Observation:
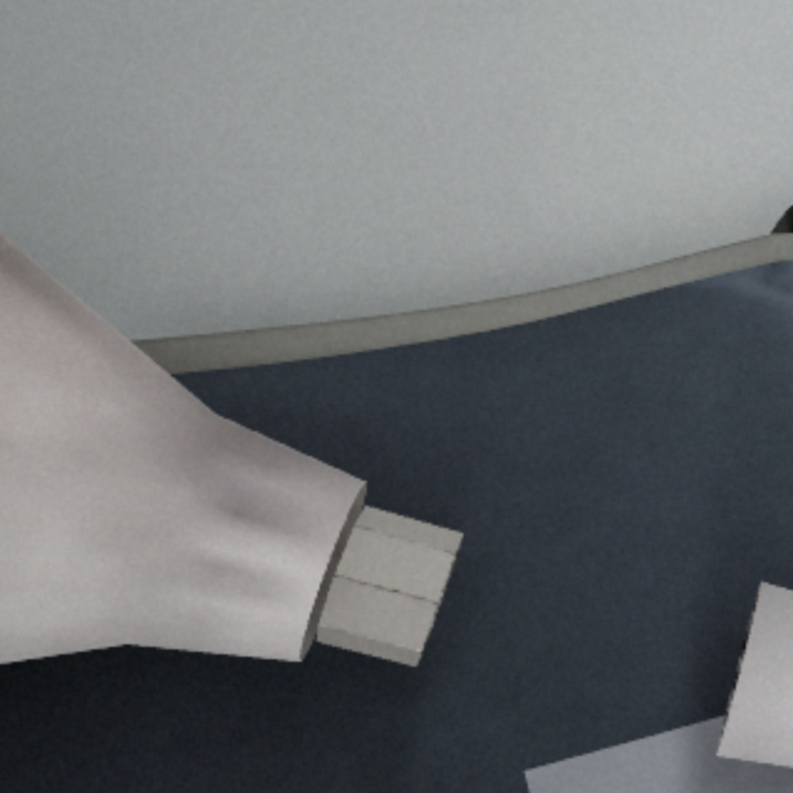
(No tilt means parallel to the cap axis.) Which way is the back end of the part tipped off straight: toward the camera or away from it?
The back end is tipped toward the camera.
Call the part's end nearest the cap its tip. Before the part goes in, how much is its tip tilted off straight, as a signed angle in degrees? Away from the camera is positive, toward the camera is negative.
+8°
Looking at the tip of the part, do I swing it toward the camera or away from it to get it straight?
Toward
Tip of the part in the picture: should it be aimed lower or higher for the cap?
higher
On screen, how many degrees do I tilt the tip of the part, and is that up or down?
3°, up
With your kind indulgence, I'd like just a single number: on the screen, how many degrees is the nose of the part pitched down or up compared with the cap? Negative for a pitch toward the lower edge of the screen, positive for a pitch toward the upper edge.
-3°
